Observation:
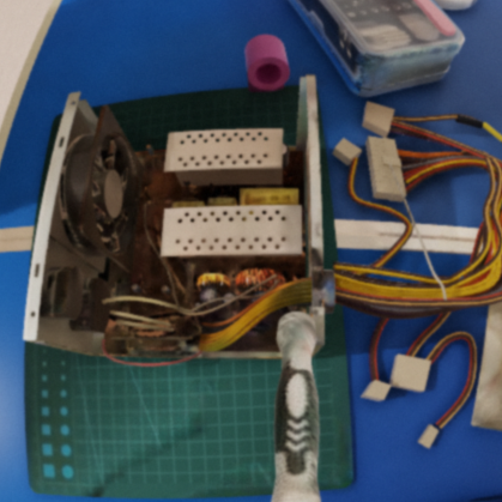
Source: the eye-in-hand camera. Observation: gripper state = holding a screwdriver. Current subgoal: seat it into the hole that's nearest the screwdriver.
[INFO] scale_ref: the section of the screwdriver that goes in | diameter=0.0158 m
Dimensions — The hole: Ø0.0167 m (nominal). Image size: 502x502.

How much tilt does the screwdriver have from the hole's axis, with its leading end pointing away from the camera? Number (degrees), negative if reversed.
24

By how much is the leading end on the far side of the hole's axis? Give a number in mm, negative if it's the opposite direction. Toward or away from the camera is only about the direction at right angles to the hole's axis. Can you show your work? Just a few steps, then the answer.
Leading end at (296, 323), hole at (268, 74)
Gap along the axis ≈ 172.2 mm
Pushed straight in, it lands at (262, 72)
Its miss has a component of 2.7 px nearer to the camera
Scale that way ≈ 1.23 px/mm
Offset = 2.7 / 1.23 = 2.2 mm
So: -2.2

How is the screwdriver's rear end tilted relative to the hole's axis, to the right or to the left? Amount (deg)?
5 deg left

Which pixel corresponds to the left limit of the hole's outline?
(255, 75)

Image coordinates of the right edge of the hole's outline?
(281, 72)

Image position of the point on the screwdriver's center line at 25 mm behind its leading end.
(296, 372)

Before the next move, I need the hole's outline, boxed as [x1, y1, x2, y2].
[255, 63, 281, 84]

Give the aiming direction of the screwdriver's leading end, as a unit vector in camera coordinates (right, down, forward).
[0.04, -0.70, 0.72]

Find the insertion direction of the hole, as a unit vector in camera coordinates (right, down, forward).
[-0.10, -0.92, 0.38]
